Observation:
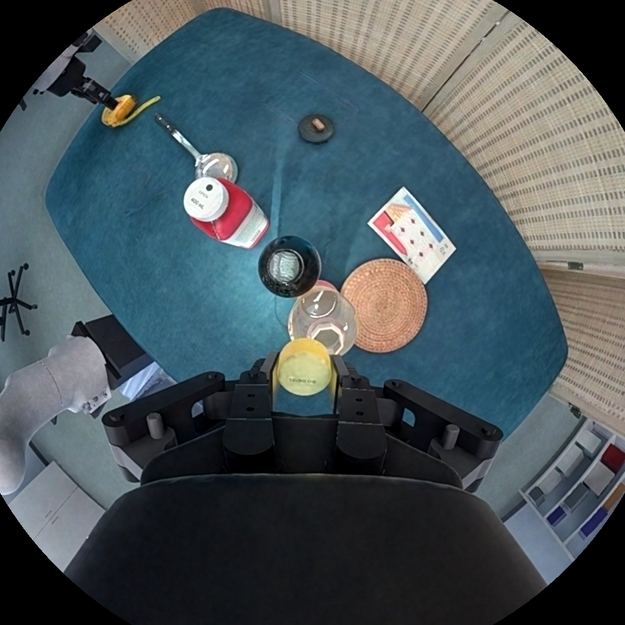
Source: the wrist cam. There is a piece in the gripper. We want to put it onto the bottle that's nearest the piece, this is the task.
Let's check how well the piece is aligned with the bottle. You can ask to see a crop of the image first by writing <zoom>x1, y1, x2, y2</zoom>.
<zoom>230, 280, 360, 410</zoom>
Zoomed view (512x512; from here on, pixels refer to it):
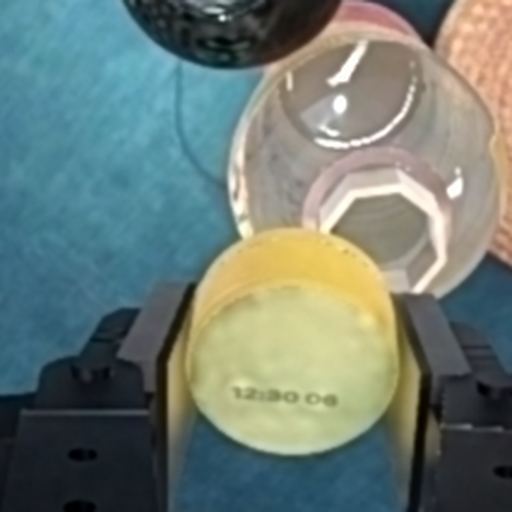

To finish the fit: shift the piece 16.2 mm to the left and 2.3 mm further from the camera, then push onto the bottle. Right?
Not yet. That move goes the wrong way. Swing the piece's rear end 10° nearer to the camera, pivoting on its leading end. Shift the piece 16.2 mm to the right and 2.3 mm further from the camera. Then guide it straight on.
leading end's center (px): (294, 313)
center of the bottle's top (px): (383, 246)
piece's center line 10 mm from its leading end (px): (293, 349)
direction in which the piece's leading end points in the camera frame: [-0.01, -0.36, 0.93]
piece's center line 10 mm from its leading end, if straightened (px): (293, 338)
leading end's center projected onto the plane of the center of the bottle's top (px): (297, 242)
